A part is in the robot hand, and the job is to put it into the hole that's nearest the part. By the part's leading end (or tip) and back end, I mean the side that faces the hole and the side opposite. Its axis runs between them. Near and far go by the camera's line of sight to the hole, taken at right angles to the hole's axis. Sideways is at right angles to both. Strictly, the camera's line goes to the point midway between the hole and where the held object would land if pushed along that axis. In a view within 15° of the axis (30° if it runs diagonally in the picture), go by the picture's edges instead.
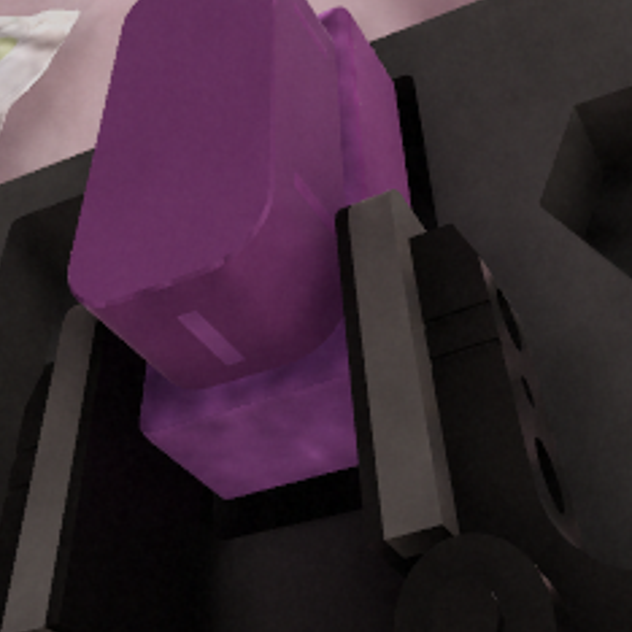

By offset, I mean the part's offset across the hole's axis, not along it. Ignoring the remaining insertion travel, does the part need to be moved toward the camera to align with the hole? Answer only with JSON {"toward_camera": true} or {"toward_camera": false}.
{"toward_camera": true}
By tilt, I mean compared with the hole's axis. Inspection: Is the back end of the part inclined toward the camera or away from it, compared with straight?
The back end is inclined 2° away from the camera.
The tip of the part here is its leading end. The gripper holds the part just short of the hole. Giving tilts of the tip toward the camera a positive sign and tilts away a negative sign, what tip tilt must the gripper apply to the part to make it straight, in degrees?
-2°
